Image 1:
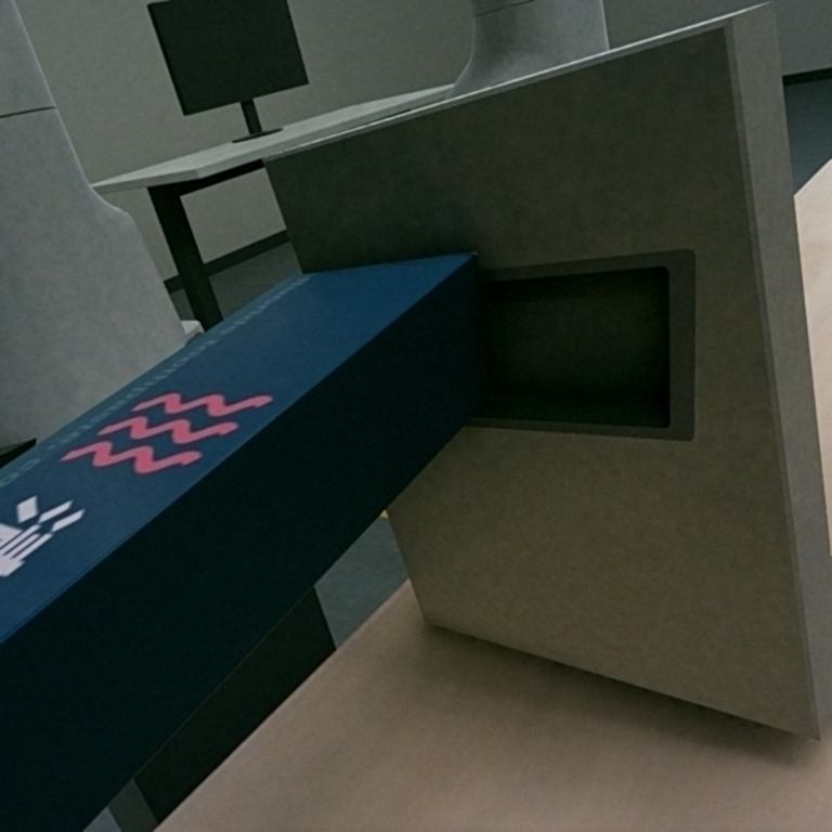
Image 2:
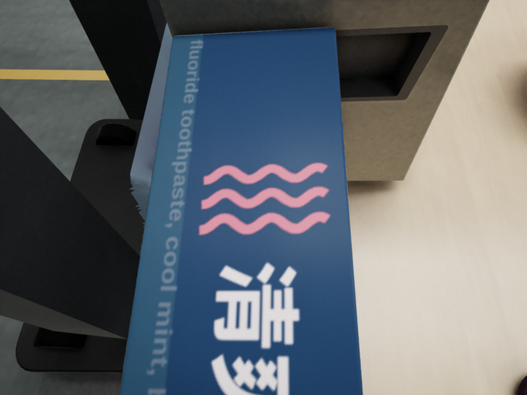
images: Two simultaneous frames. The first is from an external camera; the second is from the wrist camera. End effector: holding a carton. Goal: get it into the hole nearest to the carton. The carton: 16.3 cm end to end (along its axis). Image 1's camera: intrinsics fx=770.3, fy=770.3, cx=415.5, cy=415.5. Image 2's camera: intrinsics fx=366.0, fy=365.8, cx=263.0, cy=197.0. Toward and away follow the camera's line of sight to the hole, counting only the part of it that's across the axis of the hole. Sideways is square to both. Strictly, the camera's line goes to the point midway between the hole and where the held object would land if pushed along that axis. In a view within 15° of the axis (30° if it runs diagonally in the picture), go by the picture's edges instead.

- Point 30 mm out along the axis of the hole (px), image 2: (342, 135)
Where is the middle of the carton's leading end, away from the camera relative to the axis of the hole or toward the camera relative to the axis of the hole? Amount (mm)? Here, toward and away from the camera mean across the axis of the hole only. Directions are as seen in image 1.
Away, 25 mm
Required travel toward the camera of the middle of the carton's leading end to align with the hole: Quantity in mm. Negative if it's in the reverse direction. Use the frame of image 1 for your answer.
25
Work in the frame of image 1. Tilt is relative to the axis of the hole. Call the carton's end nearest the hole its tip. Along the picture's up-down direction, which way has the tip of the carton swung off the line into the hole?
Upward
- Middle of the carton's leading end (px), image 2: (250, 62)
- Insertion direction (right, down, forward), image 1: [0.62, -0.46, 0.64]
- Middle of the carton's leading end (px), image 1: (390, 327)
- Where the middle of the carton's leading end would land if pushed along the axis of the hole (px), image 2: (251, 56)
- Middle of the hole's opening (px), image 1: (532, 353)
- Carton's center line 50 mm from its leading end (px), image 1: (210, 465)
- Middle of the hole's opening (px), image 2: (338, 69)
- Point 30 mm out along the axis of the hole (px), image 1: (436, 428)
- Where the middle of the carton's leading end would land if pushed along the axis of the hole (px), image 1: (400, 321)
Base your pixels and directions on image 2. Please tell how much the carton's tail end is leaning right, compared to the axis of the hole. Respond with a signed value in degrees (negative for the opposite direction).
1
